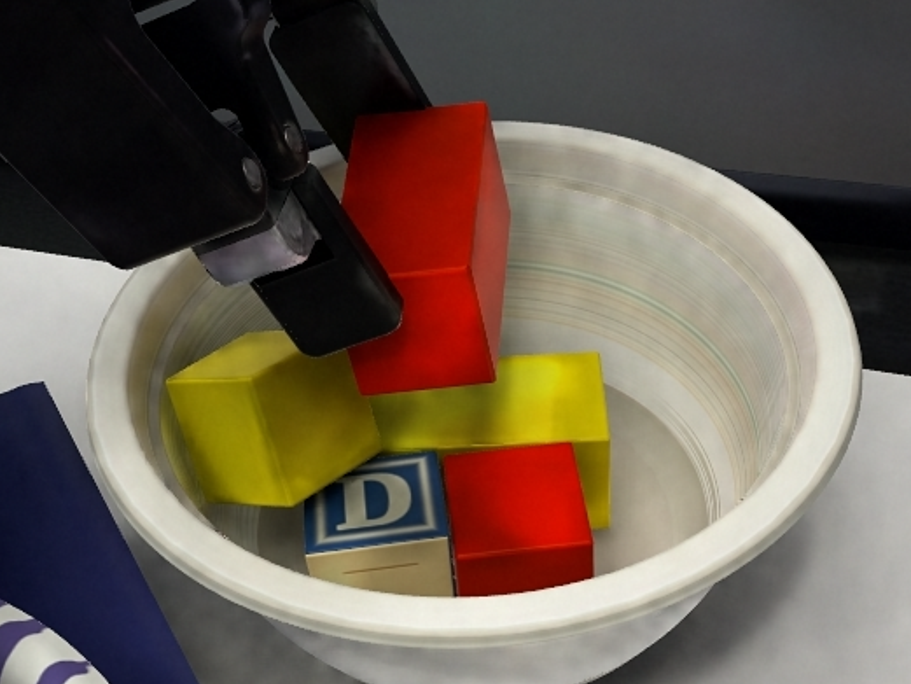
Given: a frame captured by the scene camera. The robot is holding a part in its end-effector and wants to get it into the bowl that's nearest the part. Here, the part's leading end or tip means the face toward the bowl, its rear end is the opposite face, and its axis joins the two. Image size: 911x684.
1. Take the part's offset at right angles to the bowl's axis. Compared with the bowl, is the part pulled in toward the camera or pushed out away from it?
Pushed out

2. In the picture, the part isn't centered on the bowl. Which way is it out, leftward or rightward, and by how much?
Leftward, 5.5 mm

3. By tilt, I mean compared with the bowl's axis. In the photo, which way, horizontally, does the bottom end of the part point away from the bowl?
Right

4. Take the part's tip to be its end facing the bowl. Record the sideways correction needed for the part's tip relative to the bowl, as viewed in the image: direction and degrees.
Left, 5.5°
